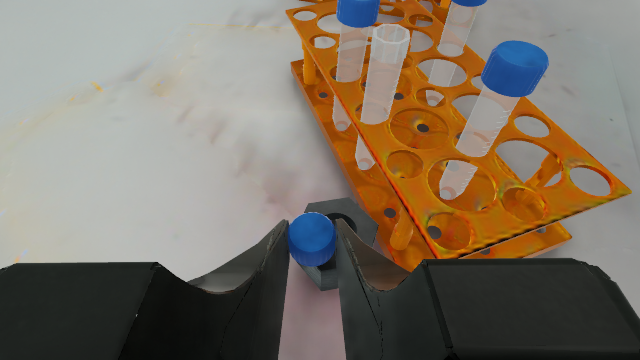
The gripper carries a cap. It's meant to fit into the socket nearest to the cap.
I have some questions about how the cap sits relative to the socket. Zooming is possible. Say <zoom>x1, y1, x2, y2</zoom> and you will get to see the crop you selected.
<zoom>260, 170, 420, 330</zoom>
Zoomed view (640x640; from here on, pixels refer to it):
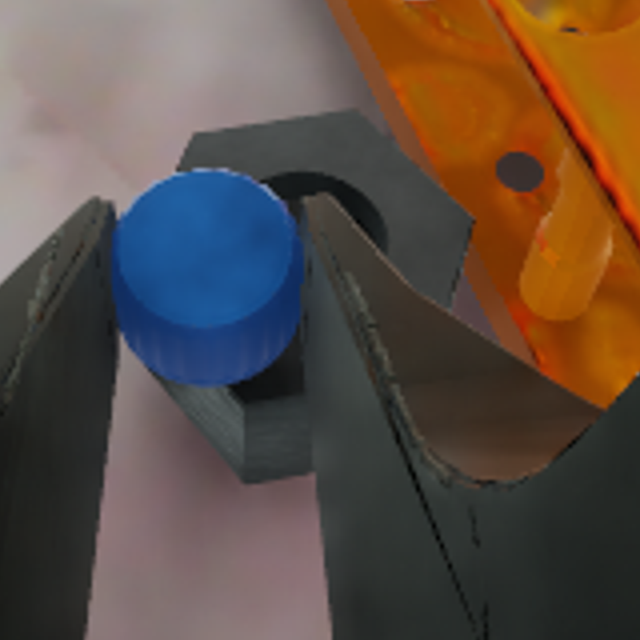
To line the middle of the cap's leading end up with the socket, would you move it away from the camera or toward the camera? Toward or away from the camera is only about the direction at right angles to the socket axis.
away
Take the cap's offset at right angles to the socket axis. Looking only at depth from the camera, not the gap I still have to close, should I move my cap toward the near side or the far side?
Toward the far side.
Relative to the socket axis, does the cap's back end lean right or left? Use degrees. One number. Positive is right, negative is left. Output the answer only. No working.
0
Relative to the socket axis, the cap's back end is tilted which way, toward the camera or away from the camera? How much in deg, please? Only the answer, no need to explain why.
0°
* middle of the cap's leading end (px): [208, 296]
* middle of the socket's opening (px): [303, 245]
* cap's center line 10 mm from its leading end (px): [205, 256]
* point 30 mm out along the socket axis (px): [310, 118]
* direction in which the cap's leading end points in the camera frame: [0.01, 0.59, 0.80]
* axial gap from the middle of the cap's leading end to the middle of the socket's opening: 14.6 mm
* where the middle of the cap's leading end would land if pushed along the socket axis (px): [212, 349]
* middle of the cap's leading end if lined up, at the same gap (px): [307, 188]
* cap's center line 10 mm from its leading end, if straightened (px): [205, 256]
